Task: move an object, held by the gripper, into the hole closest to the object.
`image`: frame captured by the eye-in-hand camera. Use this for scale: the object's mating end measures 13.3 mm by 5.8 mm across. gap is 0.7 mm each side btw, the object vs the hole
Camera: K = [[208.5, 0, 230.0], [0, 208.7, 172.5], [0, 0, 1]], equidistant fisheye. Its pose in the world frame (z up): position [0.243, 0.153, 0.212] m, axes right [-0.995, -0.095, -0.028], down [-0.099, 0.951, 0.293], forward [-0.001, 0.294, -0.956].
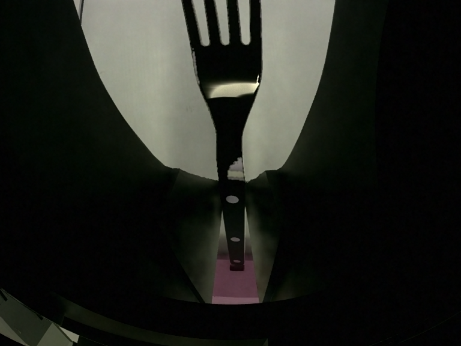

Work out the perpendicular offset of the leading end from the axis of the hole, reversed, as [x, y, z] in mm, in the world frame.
[-0.3, 0.0, 0.1]
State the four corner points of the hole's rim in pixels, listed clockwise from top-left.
[229, 264], [244, 264], [244, 271], [229, 270]
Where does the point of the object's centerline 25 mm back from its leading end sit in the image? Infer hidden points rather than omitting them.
[236, 253]
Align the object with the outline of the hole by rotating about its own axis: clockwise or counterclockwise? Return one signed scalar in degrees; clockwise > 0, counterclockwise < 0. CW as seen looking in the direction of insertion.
-6
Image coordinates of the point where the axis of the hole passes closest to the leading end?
[237, 262]
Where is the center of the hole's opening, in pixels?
[237, 267]
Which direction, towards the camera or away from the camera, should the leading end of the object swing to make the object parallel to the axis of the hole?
towards
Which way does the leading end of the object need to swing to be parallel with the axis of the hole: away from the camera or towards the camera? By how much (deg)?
6° towards
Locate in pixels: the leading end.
[237, 262]
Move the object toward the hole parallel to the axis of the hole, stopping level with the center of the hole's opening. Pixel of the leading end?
[236, 267]
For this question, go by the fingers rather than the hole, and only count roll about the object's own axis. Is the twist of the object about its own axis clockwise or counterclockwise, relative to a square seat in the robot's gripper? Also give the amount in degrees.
8° clockwise
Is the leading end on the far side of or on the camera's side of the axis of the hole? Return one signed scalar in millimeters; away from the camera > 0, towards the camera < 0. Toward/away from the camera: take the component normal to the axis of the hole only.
0
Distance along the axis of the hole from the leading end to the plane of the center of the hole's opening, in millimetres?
Unclear from this far: probably 0 to 22 mm. A closer look would help.
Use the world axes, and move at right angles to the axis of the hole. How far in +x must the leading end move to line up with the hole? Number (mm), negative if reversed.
0
